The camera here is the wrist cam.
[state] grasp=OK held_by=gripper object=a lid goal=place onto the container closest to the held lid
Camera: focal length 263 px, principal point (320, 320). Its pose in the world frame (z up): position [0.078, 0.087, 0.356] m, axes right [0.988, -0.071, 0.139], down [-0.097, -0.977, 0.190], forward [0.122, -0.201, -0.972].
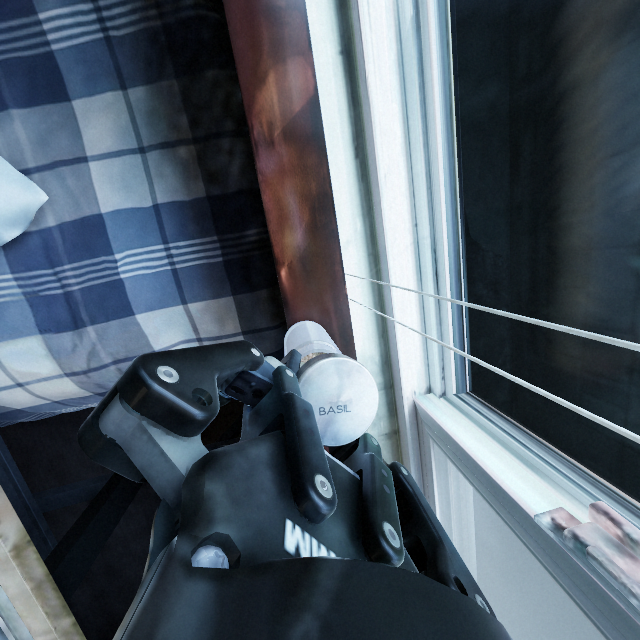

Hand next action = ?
Tilt the lid's tail end 7° left and 8° away from the camera, pivoting on its leading end. Shift the lid 3.1 mm left and 3.2 mm away from the camera. Then slide it straight on.

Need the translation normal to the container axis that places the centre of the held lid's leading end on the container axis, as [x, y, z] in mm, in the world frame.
[-2.2, -3.8, 0.0]

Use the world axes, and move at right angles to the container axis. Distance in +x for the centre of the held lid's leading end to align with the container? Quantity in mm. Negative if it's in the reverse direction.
-2.2
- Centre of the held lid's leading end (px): (330, 394)
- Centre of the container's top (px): (318, 377)
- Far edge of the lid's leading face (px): (344, 431)
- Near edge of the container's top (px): (308, 350)
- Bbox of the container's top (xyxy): [289, 349, 346, 404]
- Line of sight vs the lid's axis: 22°
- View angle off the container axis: 24°
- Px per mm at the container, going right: 1.5
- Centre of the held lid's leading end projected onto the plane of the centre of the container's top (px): (321, 371)
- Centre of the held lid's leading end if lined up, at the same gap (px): (326, 401)
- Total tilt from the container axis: 11°
